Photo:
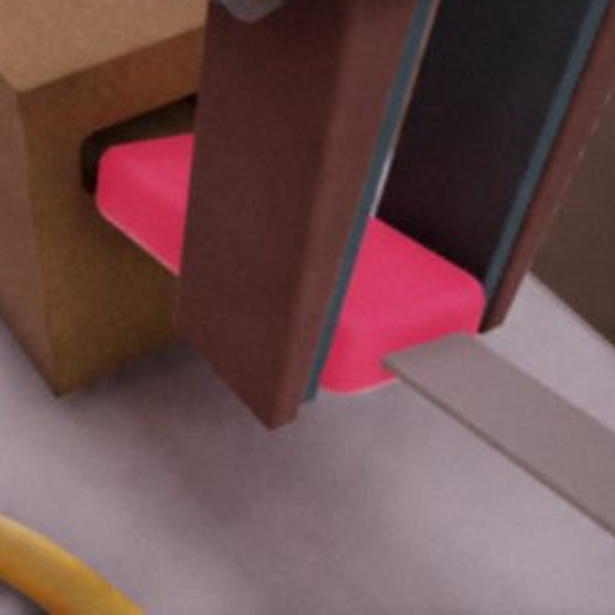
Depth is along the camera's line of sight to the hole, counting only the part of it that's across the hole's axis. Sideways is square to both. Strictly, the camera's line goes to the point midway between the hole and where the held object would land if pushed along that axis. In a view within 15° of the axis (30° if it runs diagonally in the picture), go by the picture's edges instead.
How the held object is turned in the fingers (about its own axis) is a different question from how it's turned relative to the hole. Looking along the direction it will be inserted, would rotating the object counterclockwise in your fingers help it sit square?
Yes

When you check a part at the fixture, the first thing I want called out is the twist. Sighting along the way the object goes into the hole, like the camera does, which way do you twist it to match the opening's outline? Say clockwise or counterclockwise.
counterclockwise

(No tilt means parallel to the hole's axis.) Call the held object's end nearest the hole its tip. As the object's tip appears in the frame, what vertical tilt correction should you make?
Tip tilted up

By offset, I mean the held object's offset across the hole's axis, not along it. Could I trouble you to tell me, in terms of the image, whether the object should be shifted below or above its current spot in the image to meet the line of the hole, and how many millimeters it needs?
Above, 3.0 mm

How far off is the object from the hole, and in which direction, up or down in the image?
3.0 mm down

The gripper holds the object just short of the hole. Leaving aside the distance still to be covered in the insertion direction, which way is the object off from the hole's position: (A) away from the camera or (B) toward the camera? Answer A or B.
A
